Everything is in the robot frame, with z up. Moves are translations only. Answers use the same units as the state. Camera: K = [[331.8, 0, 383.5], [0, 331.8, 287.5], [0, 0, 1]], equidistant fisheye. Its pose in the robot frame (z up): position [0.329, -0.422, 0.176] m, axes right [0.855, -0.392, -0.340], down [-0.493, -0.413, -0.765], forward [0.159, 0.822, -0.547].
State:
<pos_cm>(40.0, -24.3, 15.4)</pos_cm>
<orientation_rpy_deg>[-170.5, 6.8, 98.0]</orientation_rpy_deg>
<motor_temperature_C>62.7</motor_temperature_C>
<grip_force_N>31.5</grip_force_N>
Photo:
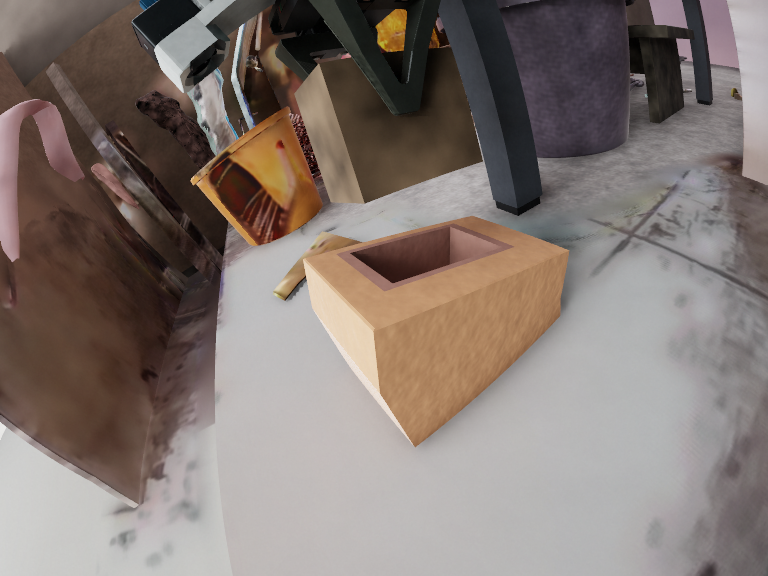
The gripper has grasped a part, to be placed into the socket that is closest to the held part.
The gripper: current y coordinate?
-24.3 cm
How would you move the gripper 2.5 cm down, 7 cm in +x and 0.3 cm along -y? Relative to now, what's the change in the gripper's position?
(7.0, -0.3, -2.5)
